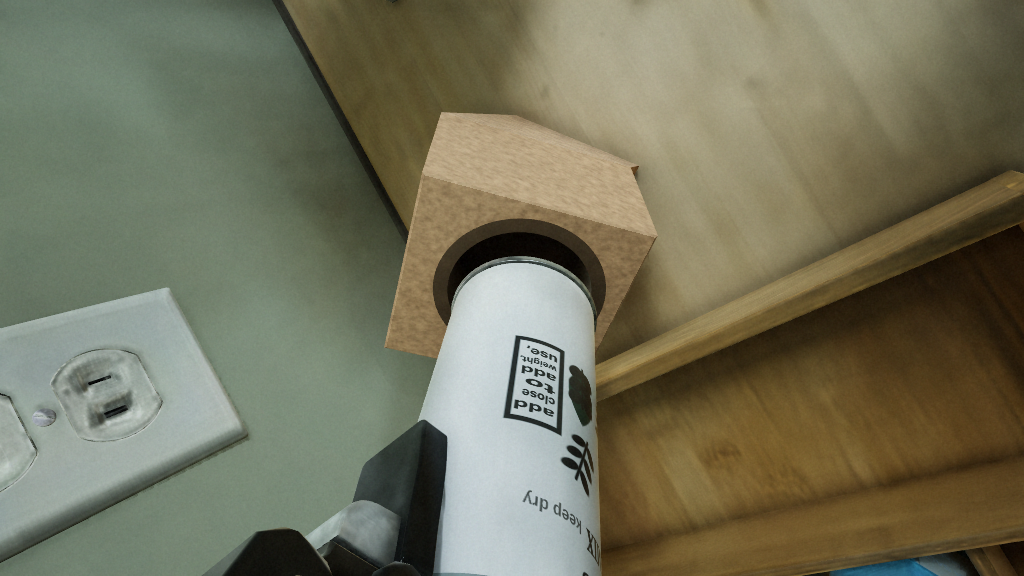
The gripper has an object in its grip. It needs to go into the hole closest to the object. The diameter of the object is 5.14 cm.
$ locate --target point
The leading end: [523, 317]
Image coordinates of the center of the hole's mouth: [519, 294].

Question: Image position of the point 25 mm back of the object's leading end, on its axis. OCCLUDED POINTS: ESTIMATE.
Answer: [516, 365]
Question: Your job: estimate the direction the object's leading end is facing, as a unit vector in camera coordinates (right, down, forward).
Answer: [0.10, -0.57, 0.82]
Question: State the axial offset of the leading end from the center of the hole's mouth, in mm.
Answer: 23.5 mm
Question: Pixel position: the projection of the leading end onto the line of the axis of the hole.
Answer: [519, 333]
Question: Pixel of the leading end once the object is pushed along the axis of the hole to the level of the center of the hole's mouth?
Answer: [522, 279]
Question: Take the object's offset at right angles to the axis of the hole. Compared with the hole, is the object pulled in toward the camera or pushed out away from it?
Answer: Pulled in
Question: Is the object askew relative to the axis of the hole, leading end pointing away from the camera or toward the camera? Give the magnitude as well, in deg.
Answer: Away, 1°
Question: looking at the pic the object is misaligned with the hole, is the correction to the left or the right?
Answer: to the left
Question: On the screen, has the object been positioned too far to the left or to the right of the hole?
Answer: It has been positioned too far to the right.
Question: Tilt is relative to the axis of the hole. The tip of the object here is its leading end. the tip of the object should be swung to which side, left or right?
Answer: left
